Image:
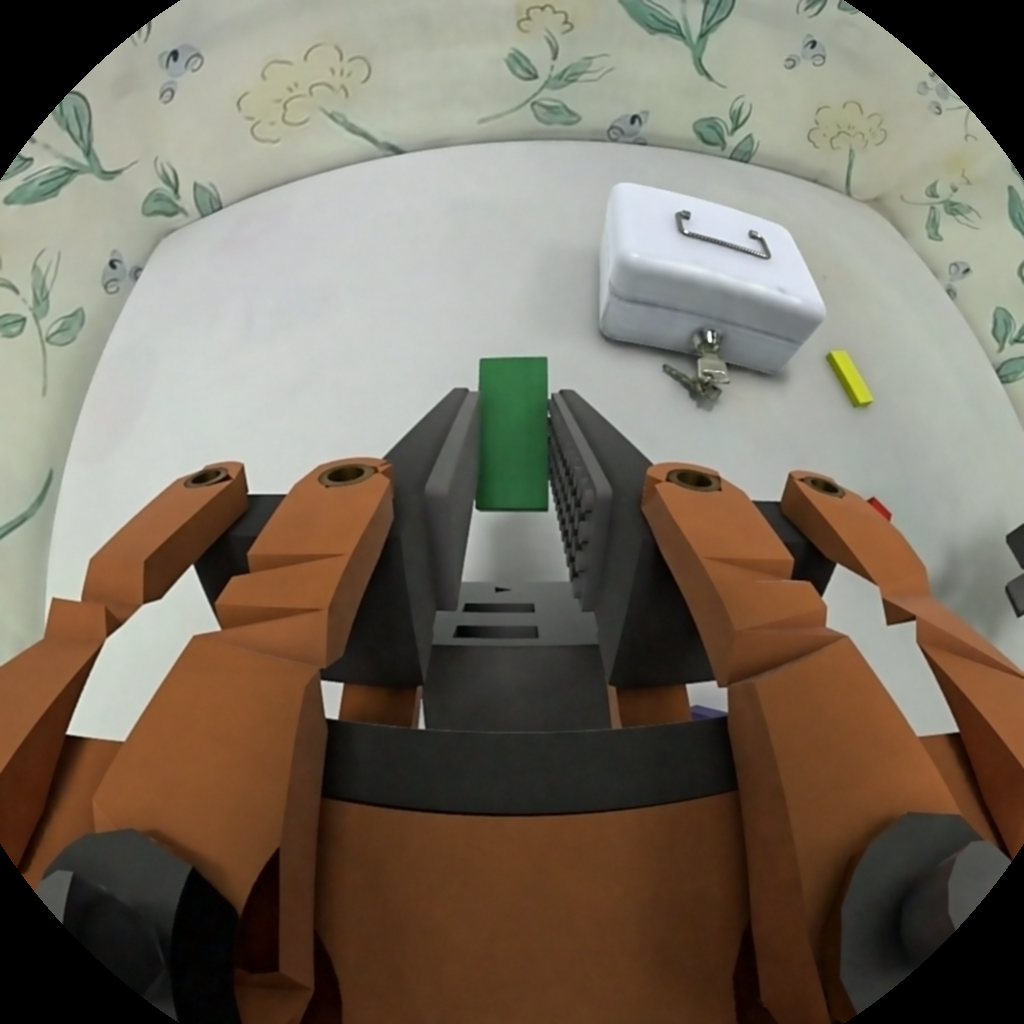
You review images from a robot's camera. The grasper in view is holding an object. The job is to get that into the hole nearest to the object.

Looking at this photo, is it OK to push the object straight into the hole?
No. Tilt the object's tail end 11° toward the viewer, pivoting on its leading end. Roll it 5° anticlockwise, as seen from its tail end. Shift the object 3.8 mm to the left. Then slide it straight in.
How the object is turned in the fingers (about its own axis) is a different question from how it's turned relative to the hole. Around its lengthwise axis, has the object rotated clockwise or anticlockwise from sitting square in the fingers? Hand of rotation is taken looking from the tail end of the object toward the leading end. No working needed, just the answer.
clockwise
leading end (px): (512, 510)
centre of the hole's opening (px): (498, 607)
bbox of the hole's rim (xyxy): [461, 602, 535, 612]
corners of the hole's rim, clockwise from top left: (464, 602), (534, 603), (535, 612), (461, 612)
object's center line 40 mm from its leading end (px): (514, 369)
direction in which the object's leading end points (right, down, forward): [-0.01, 1.00, -0.10]
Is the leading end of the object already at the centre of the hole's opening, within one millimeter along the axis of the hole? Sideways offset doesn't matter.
no
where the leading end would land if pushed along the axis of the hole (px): (512, 607)
